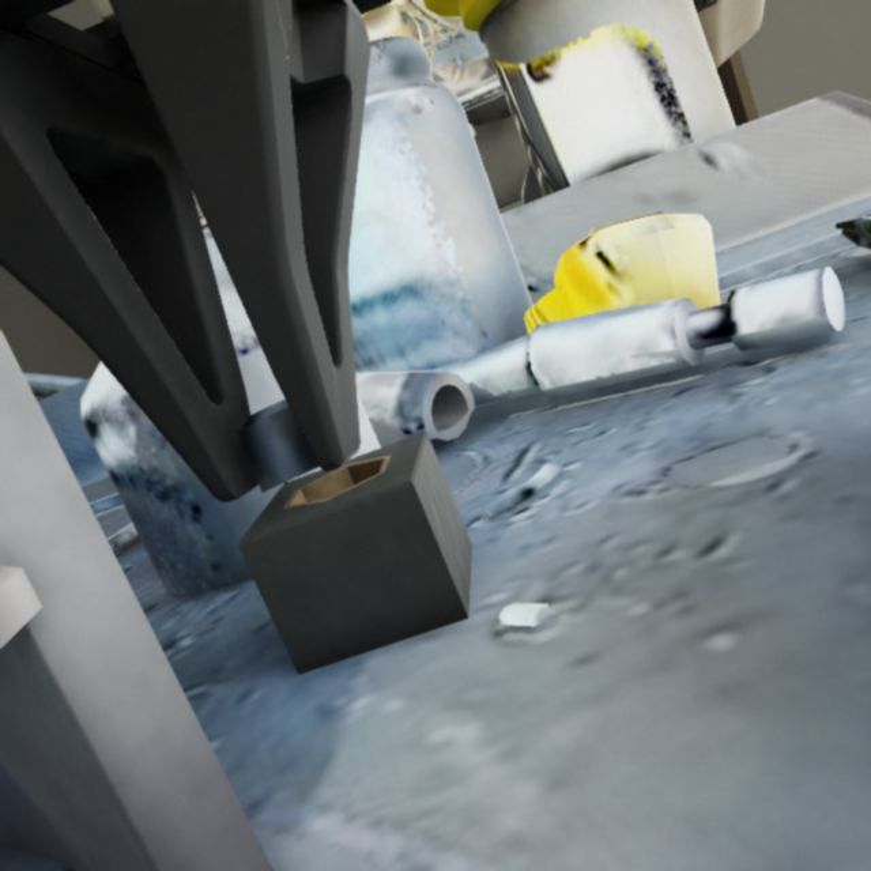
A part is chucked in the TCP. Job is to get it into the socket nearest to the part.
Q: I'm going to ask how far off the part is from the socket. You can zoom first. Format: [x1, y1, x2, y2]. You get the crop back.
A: [200, 330, 460, 590]
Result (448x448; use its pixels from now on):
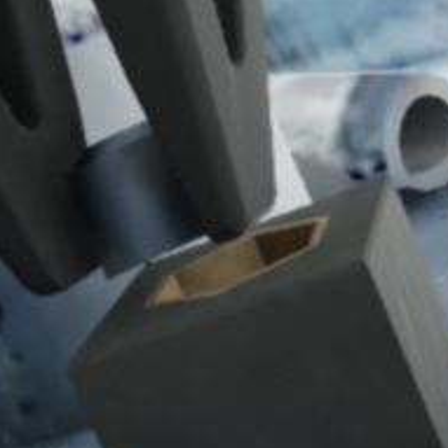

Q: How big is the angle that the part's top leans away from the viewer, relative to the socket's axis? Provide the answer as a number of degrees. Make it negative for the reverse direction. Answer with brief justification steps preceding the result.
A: If it were straight, the part would be seen about 79° from end-on
It's seen about 90° from end-on
Its top leans 90 - 79 = 11° away from the viewer, so its lower end points toward the viewer
So: 11

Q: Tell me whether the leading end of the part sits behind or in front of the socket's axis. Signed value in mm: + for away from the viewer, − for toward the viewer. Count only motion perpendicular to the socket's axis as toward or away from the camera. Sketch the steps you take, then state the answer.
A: Lower end at (185, 244), socket at (237, 260)
Gap along the axis ≈ 3.1 mm
Pushed straight in, it lands at (198, 272)
Its miss has a component of 5.0 px away from the viewer
Scale that way ≈ 2.09 px/mm
Offset = 5.0 / 2.09 = 2.4 mm
So: 2.4
